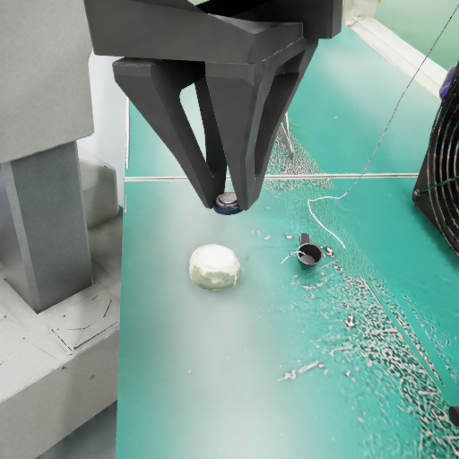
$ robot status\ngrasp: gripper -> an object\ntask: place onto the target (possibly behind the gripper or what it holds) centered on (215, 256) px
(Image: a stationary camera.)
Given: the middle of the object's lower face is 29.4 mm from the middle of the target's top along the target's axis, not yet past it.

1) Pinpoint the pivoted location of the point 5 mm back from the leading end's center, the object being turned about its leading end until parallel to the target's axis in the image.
(230, 197)

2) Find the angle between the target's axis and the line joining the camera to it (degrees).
50.1°

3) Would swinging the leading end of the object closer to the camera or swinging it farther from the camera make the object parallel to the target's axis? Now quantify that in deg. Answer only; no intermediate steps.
Farther, 2.3°

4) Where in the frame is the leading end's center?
(229, 206)

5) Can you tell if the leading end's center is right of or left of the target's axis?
Right

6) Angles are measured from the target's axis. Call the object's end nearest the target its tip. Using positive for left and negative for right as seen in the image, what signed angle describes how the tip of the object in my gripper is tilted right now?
-9.2°

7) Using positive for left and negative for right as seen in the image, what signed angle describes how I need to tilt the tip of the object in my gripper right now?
9.2°

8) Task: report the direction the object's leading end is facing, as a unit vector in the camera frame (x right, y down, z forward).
[0.08, 0.82, 0.56]

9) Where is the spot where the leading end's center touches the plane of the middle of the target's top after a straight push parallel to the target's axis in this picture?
(225, 253)

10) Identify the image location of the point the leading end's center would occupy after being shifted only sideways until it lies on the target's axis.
(218, 208)

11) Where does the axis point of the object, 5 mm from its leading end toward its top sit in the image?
(228, 197)

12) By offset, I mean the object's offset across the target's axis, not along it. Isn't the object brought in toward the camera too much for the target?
No

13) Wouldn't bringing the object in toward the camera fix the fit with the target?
Yes

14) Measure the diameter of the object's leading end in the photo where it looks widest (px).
34 px

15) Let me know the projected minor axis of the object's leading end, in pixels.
18 px
